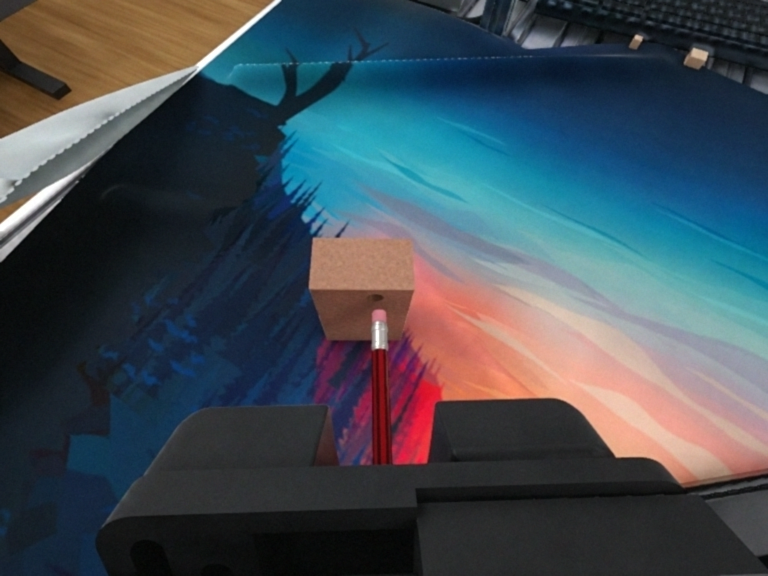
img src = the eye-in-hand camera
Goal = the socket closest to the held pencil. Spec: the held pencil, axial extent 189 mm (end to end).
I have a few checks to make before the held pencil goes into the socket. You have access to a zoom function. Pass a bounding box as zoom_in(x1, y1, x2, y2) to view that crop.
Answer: zoom_in(320, 270, 430, 380)
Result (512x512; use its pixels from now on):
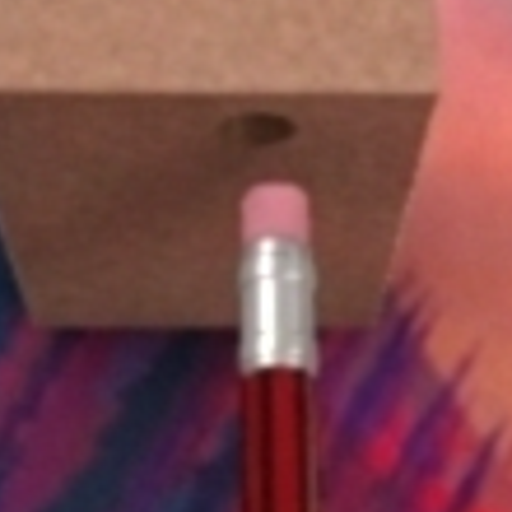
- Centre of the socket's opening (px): (257, 129)
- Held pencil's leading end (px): (275, 195)
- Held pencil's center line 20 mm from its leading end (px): (279, 360)
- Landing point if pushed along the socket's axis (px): (274, 131)
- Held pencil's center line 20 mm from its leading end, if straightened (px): (276, 368)
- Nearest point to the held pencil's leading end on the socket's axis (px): (257, 193)
